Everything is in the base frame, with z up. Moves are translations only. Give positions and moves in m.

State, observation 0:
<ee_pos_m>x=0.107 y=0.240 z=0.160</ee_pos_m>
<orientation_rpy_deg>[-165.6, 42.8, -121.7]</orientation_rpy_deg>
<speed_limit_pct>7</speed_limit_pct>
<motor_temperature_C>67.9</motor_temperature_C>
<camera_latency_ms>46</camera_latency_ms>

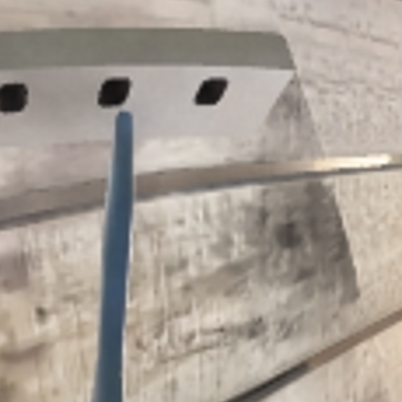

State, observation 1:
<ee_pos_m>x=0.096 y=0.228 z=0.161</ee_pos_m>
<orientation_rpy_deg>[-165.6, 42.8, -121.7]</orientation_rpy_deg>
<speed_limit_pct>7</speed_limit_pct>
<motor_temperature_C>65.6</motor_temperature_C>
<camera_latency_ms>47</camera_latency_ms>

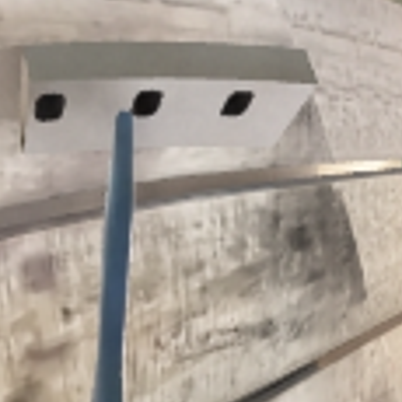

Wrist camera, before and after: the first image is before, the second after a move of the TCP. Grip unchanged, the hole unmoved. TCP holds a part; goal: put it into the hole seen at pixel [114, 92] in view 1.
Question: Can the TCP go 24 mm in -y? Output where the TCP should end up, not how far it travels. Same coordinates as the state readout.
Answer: x=0.096 y=0.204 z=0.161

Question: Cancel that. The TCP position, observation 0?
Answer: x=0.107 y=0.240 z=0.160
